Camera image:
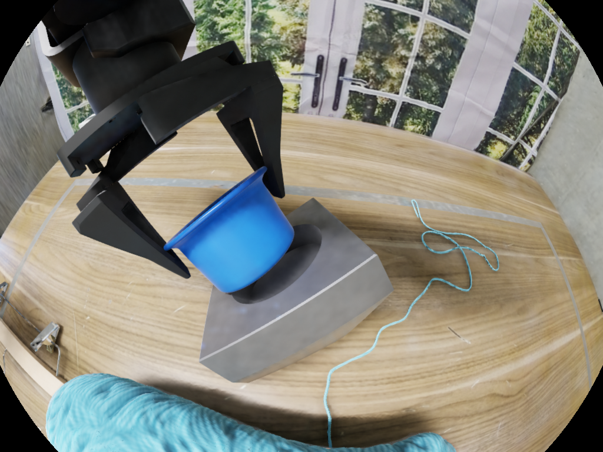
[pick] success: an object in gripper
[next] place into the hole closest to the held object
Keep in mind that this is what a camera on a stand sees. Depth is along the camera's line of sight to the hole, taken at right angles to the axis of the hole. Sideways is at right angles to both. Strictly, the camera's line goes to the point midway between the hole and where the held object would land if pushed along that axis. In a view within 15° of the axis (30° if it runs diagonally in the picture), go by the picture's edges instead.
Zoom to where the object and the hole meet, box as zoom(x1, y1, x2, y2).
zoom(130, 160, 350, 380)
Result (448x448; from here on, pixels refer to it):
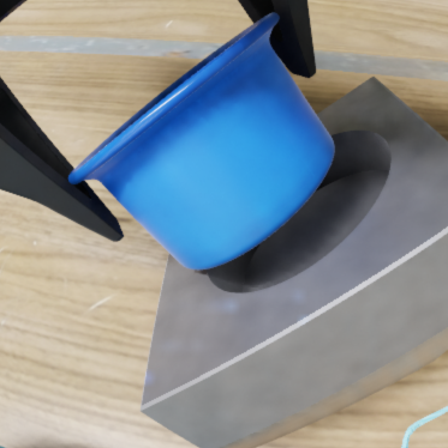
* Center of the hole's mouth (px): (292, 203)
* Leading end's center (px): (256, 201)
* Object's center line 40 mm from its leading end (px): (179, 105)
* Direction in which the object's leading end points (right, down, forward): [0.55, 0.77, 0.33]
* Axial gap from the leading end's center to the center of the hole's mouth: 3.4 mm
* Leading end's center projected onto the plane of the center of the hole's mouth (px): (262, 208)
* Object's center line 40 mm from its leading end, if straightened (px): (179, 107)
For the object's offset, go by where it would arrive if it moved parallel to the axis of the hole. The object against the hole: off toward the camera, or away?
away
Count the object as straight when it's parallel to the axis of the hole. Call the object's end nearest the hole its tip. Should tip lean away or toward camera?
away
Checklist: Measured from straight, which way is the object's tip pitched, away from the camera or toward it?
The tip is pitched 4° toward the camera.
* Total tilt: 4°
